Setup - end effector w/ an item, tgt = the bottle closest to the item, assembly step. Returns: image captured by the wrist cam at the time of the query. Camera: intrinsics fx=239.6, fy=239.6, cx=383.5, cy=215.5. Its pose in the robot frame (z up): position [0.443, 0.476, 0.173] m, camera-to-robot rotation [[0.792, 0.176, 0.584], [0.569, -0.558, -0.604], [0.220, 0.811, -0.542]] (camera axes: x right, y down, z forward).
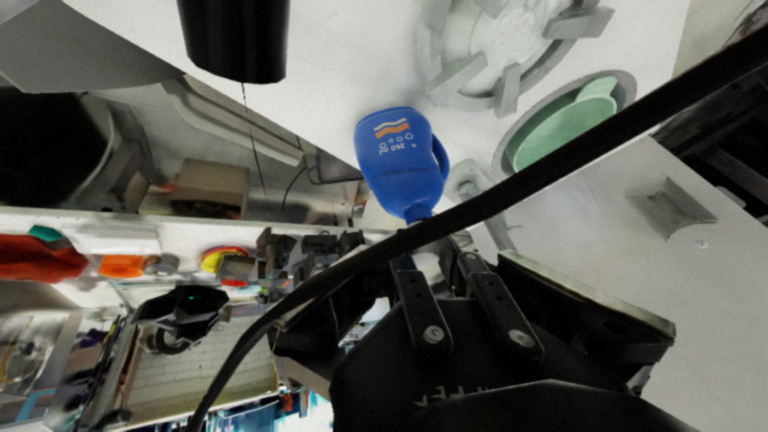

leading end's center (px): (422, 231)
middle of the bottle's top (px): (420, 224)
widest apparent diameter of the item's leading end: 36 px
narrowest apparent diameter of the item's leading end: 22 px
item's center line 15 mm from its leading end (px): (423, 249)
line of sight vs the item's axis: 53°
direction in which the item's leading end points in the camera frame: [0.03, -0.75, 0.66]
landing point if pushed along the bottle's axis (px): (420, 226)
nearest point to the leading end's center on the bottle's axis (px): (422, 229)
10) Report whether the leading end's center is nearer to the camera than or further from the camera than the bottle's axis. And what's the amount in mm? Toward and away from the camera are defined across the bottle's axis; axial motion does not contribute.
2.1 mm further
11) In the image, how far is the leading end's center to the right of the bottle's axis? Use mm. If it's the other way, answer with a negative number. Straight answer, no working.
-0.9
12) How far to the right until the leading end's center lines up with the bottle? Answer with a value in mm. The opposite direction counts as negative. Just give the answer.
0.9
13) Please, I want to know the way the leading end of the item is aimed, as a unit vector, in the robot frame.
[0.27, 0.04, -0.96]
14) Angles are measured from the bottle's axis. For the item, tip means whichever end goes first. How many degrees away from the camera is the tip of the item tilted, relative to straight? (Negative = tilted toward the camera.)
11°
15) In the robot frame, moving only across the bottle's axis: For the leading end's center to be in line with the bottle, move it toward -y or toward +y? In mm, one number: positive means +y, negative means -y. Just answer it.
2.0
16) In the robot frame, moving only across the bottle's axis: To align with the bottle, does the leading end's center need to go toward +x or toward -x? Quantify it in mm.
1.1 mm -x
